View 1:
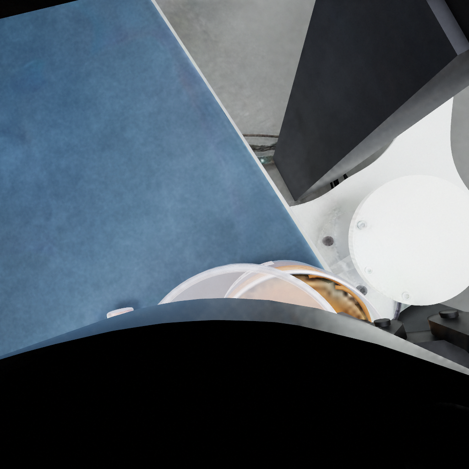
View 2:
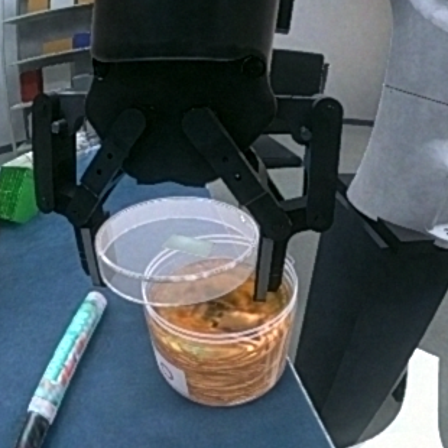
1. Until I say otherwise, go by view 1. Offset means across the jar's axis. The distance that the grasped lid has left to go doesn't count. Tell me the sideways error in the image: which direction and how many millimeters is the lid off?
Left, 23 mm

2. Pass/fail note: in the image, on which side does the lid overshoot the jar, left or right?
Left

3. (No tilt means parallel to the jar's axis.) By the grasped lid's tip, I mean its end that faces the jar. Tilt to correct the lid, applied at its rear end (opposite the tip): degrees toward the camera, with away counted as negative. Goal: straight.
-3°

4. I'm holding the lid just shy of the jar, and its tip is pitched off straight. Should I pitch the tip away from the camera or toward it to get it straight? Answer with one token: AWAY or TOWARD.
TOWARD

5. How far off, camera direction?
6 mm too close to the camera.

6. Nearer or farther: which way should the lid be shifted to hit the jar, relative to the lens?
Farther
